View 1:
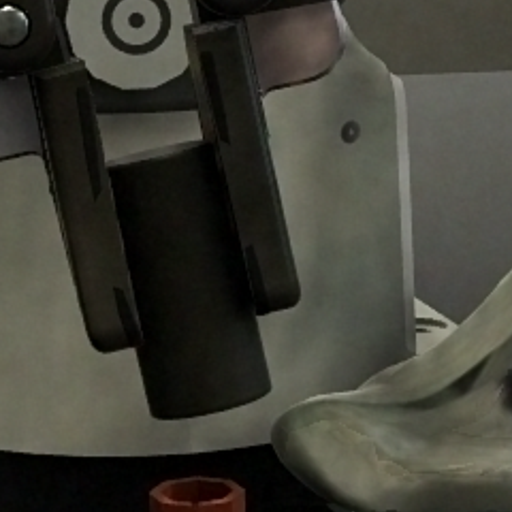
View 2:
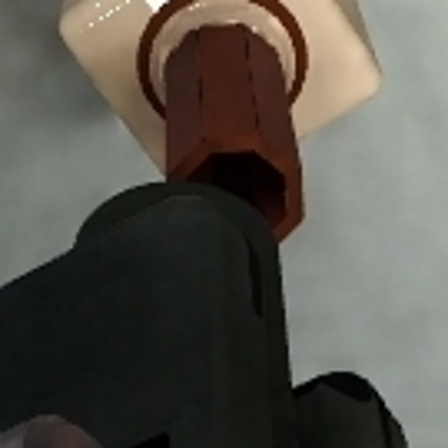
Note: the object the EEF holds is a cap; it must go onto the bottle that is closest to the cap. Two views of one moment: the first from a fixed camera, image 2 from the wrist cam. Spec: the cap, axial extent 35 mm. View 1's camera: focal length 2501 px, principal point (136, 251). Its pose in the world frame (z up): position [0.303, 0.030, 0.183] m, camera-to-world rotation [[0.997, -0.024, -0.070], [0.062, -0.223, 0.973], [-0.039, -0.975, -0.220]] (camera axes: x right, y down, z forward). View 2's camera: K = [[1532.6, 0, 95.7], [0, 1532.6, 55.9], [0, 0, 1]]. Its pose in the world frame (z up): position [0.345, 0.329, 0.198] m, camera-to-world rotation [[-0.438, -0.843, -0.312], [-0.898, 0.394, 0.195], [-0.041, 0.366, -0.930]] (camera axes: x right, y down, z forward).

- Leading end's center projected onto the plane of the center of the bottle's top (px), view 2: (174, 199)
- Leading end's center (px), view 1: (211, 402)
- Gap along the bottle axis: 10.9 mm

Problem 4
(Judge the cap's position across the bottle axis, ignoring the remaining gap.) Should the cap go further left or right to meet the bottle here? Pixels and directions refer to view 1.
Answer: left

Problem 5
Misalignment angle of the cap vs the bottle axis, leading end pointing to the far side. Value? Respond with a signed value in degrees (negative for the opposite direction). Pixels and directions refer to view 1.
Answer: -6

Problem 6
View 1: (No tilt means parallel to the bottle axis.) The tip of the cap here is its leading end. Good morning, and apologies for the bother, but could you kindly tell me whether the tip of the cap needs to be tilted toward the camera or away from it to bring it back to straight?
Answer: Away
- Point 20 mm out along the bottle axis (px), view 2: (246, 318)
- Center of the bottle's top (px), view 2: (235, 198)
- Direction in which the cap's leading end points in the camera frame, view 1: [0.22, 0.97, 0.11]

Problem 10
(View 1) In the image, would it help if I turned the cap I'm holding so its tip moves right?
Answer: No
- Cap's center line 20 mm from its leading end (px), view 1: (178, 259)
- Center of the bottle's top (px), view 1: (196, 491)
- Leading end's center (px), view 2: (175, 259)
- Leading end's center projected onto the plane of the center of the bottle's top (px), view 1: (214, 479)

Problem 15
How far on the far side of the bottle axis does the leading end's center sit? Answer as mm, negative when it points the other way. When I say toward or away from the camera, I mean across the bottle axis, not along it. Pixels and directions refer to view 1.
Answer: 4.7

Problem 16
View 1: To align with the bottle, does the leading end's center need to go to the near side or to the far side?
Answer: Near side

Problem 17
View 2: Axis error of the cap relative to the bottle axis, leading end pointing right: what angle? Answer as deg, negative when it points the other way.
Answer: 1

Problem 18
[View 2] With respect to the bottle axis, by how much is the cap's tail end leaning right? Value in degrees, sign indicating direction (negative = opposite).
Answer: -1
